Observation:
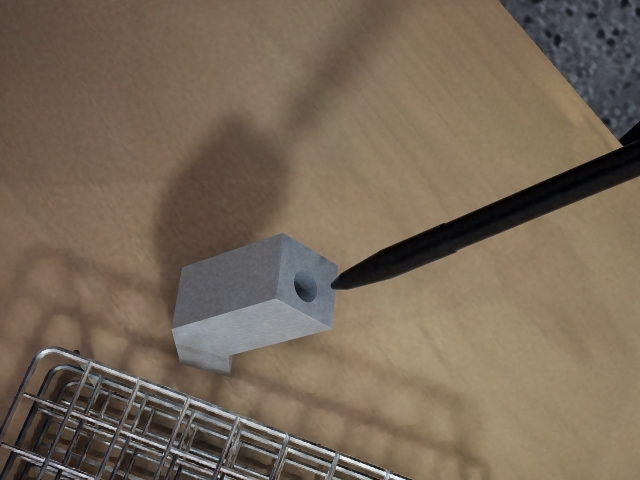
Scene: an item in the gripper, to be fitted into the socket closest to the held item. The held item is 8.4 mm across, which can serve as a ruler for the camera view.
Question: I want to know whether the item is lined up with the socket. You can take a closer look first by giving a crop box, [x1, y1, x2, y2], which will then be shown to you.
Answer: [240, 190, 410, 360]
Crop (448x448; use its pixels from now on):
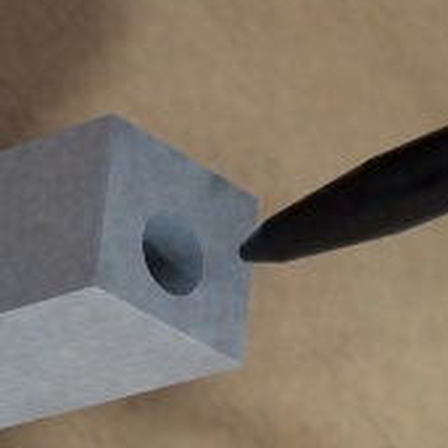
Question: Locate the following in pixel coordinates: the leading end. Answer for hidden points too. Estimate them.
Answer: [243, 254]
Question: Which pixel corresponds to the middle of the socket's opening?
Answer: [173, 252]
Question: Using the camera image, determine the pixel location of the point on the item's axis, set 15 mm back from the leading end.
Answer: [350, 210]
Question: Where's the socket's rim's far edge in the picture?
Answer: [200, 244]
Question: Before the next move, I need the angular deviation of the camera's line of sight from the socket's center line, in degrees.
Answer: 50.0 deg
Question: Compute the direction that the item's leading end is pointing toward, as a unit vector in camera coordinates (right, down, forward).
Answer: [-0.72, 0.33, 0.61]
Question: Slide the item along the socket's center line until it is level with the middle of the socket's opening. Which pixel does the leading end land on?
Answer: [175, 274]
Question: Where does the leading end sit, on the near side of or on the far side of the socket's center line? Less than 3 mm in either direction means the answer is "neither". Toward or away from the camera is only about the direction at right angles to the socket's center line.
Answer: neither
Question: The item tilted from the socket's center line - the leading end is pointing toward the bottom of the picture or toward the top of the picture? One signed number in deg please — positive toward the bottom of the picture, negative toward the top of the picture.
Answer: 5.0
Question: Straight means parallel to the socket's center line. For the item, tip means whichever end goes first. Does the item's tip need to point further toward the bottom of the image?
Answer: No
